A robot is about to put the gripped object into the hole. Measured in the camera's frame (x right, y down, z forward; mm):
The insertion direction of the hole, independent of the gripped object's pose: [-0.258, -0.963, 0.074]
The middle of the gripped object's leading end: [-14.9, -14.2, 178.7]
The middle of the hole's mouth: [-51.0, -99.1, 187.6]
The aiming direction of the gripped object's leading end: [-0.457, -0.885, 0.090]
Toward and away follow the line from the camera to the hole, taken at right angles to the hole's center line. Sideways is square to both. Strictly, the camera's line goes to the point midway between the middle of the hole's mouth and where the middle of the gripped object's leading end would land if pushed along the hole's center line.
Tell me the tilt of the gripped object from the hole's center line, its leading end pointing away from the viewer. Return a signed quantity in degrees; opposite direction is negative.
2

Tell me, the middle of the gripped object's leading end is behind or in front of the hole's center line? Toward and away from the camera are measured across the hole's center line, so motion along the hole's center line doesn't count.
in front

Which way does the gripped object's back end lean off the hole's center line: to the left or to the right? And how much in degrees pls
right, 12°

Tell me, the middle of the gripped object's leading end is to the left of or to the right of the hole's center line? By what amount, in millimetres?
right, 13 mm
